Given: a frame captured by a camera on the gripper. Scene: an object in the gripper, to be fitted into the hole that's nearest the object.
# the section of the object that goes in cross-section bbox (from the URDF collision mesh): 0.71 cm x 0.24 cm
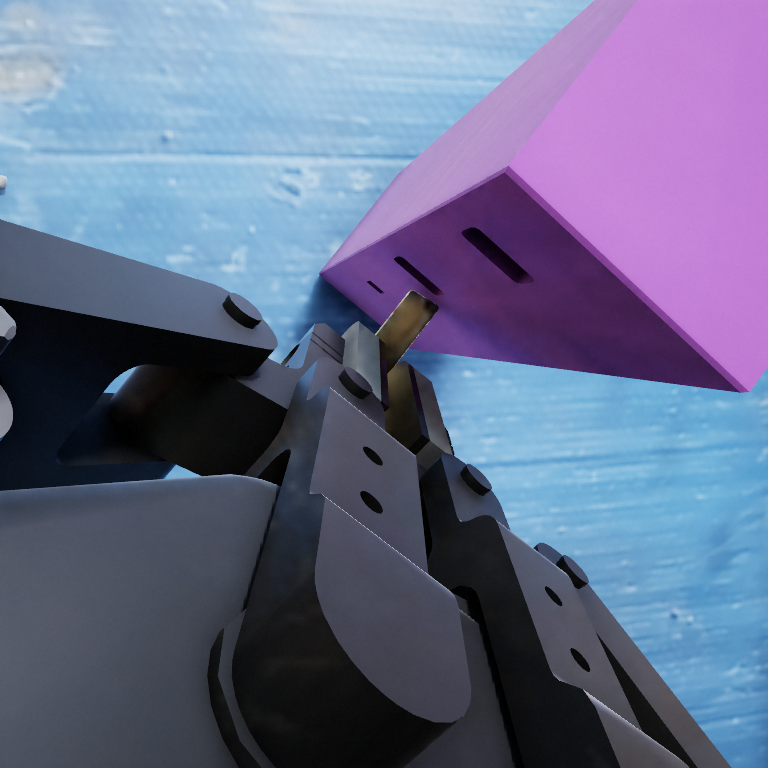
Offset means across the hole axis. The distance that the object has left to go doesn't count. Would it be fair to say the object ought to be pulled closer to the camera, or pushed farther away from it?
pulled
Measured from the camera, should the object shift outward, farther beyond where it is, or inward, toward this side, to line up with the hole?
Inward
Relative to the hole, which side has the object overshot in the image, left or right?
Right
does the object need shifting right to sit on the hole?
no
